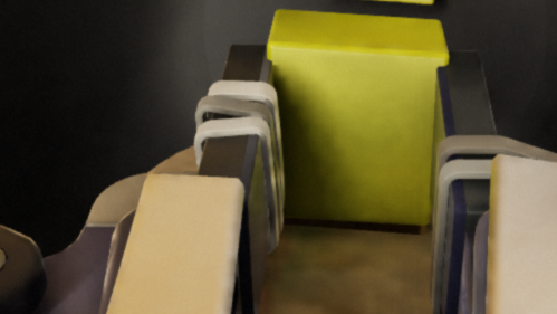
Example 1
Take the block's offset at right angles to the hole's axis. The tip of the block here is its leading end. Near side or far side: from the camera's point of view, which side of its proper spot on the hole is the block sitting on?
Near side
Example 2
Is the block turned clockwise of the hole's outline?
No.
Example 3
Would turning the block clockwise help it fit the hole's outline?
Yes.
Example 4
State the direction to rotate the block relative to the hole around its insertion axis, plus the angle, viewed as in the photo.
clockwise, 2°
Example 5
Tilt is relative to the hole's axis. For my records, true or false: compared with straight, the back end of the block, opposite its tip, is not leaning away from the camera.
True
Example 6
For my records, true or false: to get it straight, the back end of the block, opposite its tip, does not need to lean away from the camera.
False
